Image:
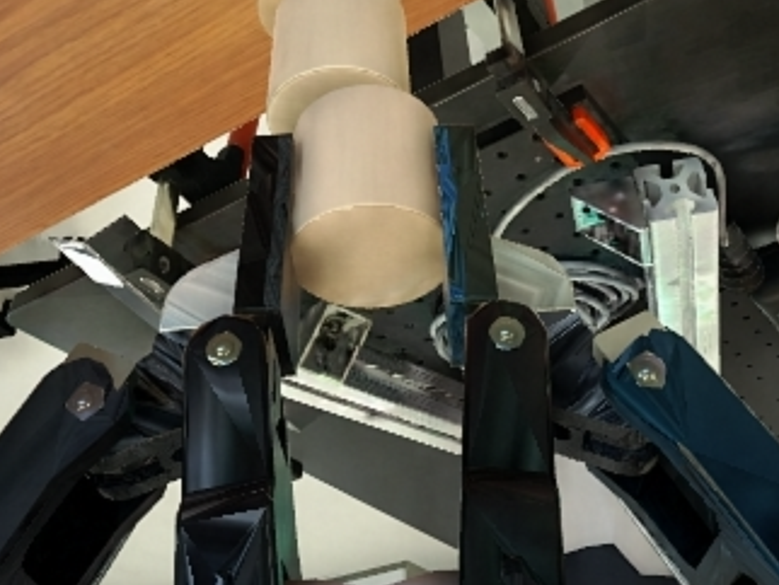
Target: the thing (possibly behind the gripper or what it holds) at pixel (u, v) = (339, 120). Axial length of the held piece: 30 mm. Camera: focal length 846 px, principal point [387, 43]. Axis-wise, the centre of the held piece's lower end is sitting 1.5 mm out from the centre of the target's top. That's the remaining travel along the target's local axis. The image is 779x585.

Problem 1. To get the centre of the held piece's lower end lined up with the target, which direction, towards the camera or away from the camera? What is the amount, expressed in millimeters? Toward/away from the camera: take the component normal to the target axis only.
3 mm towards
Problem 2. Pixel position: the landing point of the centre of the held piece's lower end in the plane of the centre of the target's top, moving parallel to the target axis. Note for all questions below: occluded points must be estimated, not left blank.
[366, 131]
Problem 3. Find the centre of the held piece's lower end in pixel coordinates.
[367, 137]
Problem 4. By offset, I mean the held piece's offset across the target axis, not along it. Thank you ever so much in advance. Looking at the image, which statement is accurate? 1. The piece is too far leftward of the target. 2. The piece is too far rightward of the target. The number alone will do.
2
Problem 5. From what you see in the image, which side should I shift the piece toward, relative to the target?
The left
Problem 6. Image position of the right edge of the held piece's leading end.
[439, 136]
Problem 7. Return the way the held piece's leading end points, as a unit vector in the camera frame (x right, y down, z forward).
[-0.03, -0.63, 0.78]
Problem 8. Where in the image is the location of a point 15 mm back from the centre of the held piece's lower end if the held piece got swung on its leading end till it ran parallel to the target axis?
[368, 198]
